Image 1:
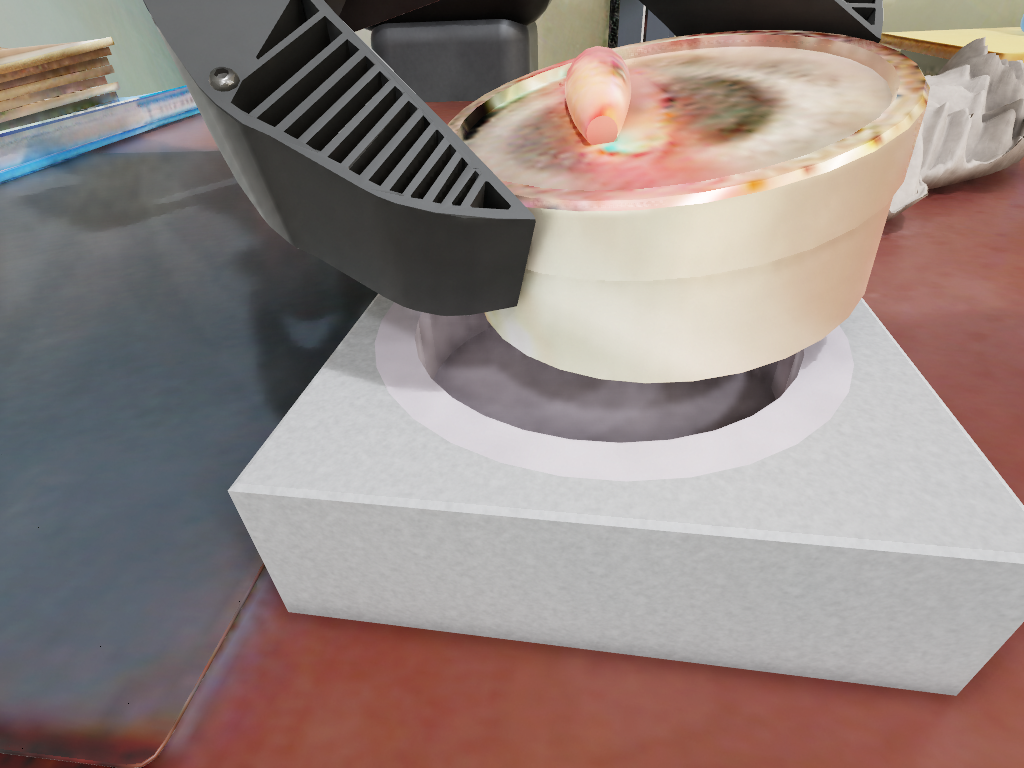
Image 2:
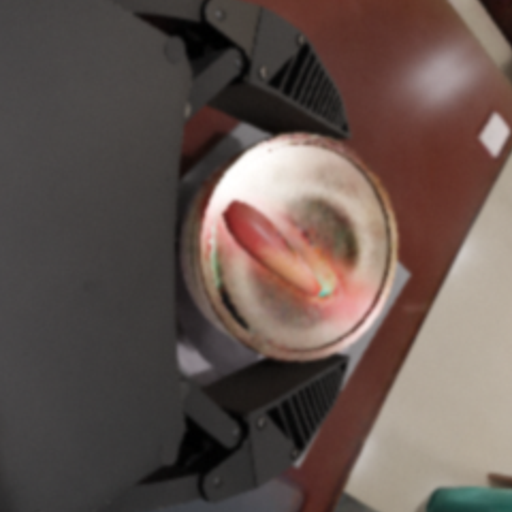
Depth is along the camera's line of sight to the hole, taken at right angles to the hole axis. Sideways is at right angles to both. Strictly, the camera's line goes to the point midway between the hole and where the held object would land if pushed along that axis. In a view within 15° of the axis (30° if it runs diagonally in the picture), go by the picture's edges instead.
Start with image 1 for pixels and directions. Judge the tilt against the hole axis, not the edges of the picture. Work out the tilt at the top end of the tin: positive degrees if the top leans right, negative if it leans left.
-7°
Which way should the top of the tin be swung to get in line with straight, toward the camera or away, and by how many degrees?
Away from the camera, 8°
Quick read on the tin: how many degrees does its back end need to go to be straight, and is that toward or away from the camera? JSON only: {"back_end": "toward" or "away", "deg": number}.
{"back_end": "away", "deg": 8}
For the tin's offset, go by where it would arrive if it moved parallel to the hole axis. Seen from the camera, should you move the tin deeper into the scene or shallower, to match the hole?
Shallower
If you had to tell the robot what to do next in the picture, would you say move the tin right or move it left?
I'd say move it left.
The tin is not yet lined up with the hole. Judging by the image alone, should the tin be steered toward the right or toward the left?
Toward the left
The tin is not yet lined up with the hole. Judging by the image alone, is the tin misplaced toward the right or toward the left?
Toward the right
